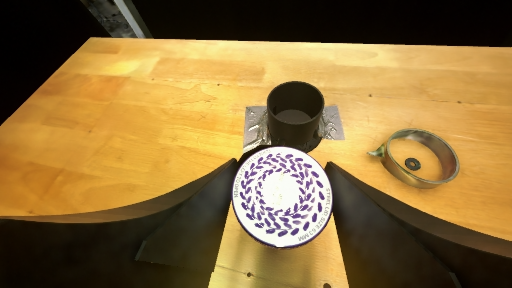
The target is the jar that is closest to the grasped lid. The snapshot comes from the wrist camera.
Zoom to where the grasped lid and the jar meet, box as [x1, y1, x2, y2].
[170, 48, 410, 288]
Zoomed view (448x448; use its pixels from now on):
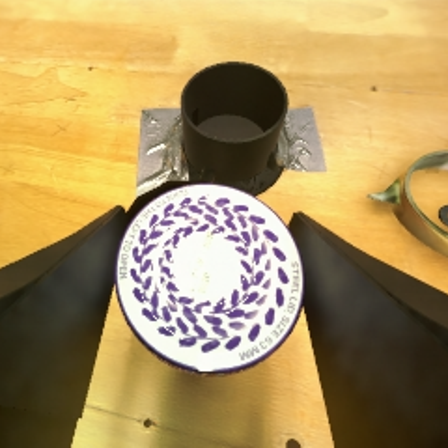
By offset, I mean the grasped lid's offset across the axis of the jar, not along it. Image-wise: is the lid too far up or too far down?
Too far down
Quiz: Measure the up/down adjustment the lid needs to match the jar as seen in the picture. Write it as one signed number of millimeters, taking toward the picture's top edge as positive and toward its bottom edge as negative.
+12.1 mm
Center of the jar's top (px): (185, 244)
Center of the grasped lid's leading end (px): (206, 271)
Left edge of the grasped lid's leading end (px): (116, 273)
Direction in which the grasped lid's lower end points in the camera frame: [0.10, 0.50, 0.86]
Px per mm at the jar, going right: 2.5
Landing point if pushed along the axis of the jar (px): (205, 274)
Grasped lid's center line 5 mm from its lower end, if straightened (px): (206, 268)
